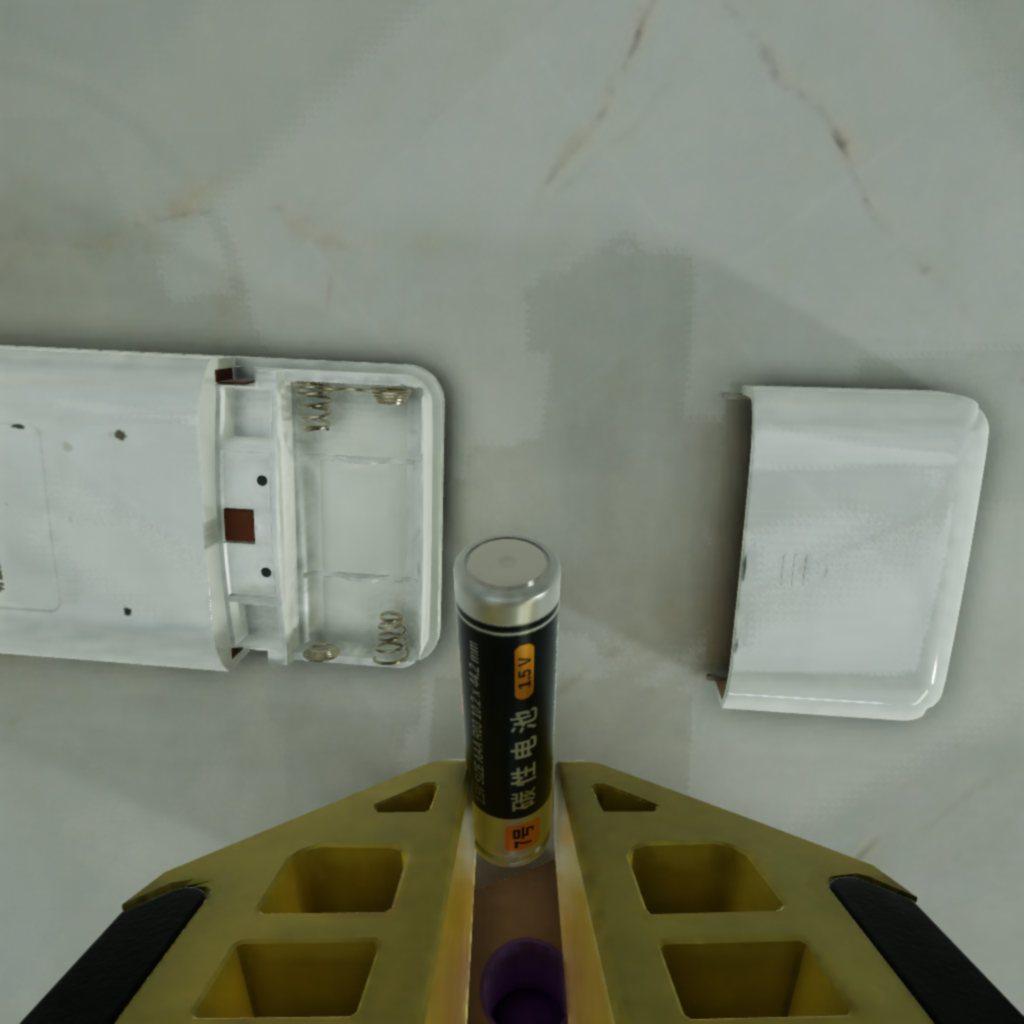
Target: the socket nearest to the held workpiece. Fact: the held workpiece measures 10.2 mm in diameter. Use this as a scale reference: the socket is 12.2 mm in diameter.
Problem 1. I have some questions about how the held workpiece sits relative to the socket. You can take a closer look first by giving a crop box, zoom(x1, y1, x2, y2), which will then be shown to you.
zoom(310, 434, 900, 1024)
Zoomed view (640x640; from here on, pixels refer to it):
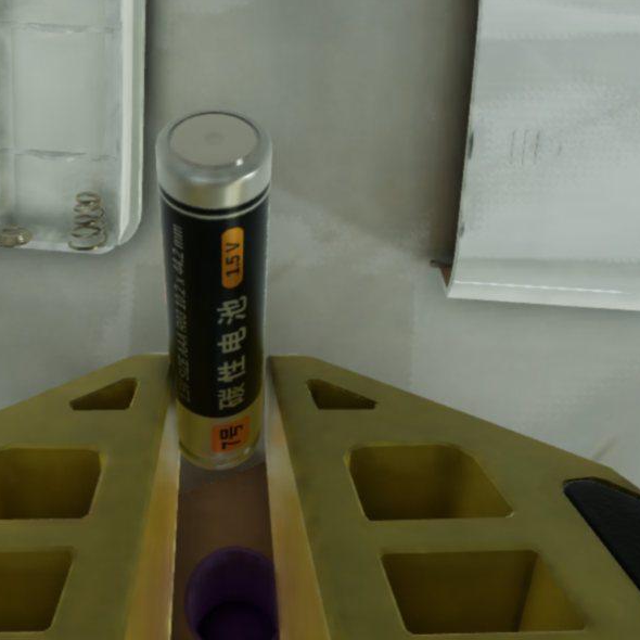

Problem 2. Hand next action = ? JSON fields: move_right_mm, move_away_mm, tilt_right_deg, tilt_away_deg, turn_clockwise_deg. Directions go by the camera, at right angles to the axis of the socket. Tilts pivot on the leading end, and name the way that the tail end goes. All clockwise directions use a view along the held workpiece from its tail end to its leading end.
{"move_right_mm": 2.0, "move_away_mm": -7.6, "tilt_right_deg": 0, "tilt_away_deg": -1, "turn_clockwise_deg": 0}

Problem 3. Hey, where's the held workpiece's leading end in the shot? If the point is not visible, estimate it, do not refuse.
[217, 436]

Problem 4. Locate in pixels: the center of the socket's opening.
[236, 600]

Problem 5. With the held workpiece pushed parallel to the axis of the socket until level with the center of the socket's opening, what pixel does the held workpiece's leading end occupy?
[220, 539]

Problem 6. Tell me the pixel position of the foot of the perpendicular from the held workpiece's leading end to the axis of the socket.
[235, 501]

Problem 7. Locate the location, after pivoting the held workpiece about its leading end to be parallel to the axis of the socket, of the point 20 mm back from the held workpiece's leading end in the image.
[214, 327]
